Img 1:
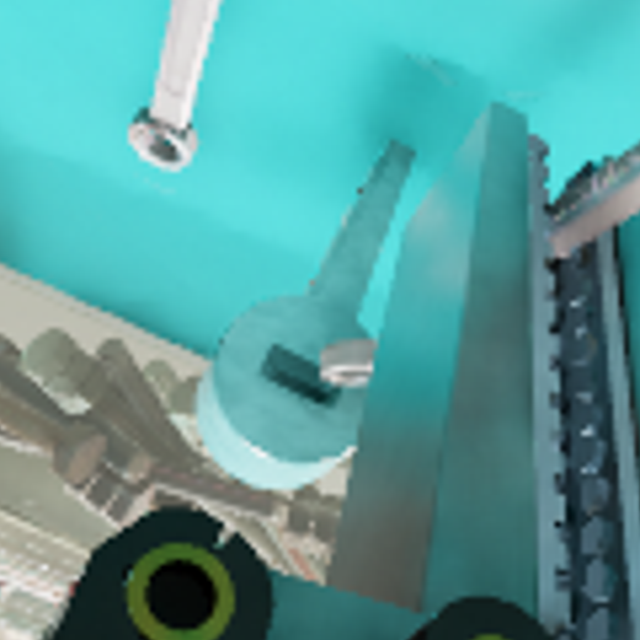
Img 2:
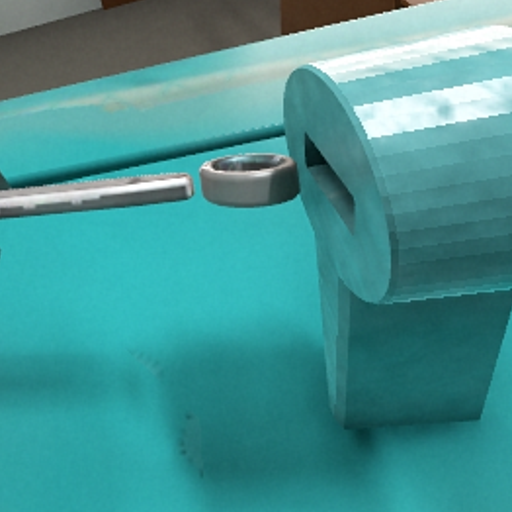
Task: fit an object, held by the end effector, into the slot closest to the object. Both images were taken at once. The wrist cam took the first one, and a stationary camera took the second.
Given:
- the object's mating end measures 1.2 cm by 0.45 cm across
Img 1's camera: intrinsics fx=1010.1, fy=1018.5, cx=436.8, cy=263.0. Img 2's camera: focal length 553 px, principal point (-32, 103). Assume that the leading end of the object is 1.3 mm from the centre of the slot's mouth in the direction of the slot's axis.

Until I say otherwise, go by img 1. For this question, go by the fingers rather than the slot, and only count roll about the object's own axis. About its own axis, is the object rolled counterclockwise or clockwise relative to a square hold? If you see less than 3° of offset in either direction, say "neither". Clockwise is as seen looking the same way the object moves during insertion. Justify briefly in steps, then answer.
Across its leading end, its midline runs from (345, 357) to (346, 384)
Square in the fingers, that would run from (349, 357) to (342, 383)
So it's rolled about 18° counterclockwise
Final answer: counterclockwise
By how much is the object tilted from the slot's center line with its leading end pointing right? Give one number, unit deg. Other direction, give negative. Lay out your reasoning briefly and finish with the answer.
Leading end at (345, 370)
50 mm back along its center line: (483, 277)
If it were straight, that would be at (456, 250)
The difference has a component of 26.9 px right
At about 7.68 px/mm, that's 26.9 / 7.68 = 3.5 mm
Its rear end leans asin(3.5 / 50) = 4° that way, so its leading end points left
Final answer: -4
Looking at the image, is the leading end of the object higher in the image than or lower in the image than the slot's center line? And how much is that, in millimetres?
1.4 mm higher
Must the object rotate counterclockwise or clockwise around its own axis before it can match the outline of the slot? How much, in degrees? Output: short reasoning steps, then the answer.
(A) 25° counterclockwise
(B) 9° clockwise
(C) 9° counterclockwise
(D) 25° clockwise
Across its leading end, its midline runs from (345, 357) to (346, 384)
Matched to the slot, that would run from (350, 358) to (340, 382)
So it's rolled about 25° counterclockwise
Final answer: D
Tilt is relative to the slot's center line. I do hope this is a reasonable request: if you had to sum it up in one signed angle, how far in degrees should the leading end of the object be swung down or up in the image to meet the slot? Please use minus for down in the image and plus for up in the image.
-3°
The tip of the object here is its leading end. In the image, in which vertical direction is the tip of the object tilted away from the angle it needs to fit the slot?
Up
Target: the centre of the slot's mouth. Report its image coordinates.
(302, 376)
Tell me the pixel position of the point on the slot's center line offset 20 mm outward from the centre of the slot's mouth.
(334, 336)
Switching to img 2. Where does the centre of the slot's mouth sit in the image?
(327, 180)
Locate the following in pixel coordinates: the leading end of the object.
(297, 174)
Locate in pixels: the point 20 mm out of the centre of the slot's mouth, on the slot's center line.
(159, 209)
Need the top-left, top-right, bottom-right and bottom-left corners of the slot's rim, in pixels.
(303, 129), (354, 198), (354, 238), (305, 165)
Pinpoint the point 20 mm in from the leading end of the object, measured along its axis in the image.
(144, 189)
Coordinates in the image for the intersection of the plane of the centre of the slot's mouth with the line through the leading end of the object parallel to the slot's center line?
(307, 172)
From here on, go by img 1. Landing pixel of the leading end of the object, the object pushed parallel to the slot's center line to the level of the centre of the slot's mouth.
(343, 372)
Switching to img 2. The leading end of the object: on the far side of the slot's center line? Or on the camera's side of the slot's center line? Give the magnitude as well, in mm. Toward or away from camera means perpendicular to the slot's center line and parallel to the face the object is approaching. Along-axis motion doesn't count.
6.9 mm to the far side
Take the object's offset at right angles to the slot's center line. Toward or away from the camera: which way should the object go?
Toward the camera
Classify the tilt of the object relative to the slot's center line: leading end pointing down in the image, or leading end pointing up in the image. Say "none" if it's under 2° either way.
down
